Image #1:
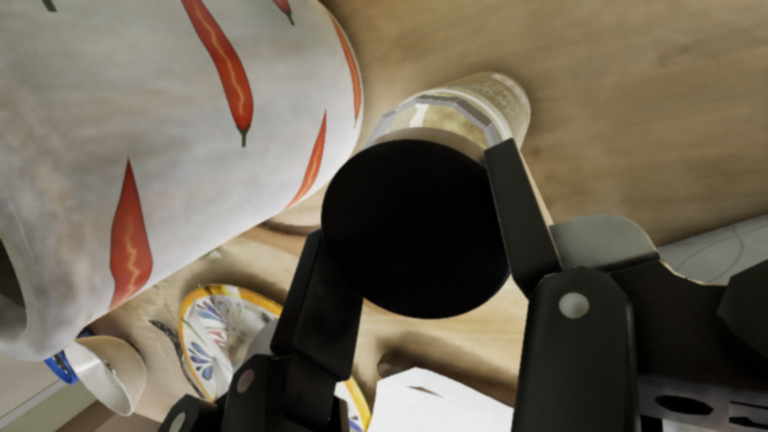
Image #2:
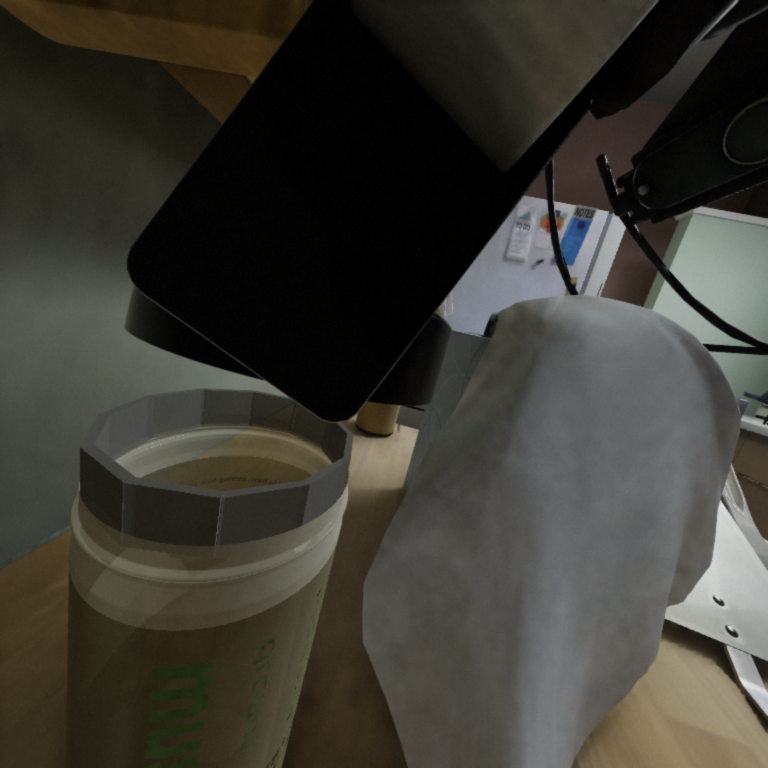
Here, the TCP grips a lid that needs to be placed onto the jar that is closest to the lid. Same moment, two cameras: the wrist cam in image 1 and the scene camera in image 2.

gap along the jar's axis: 15 mm
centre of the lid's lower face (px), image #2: [301, 362]
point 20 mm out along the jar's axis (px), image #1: [402, 195]
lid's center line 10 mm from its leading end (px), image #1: [413, 234]
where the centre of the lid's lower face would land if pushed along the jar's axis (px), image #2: [289, 434]
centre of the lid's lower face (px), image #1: [421, 217]
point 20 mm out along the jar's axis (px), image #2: [256, 323]

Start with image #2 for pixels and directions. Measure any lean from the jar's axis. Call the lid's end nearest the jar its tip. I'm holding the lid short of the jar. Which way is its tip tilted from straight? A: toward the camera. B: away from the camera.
A

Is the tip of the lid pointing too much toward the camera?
Yes
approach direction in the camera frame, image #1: [0.42, -0.39, 0.82]
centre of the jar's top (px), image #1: [426, 172]
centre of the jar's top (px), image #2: [243, 425]

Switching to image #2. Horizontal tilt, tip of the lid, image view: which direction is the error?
Left

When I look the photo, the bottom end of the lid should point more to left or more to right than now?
right
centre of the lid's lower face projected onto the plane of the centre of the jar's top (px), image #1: [437, 199]

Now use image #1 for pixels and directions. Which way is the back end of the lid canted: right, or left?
It's canted right.

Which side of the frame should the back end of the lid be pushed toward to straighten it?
Left
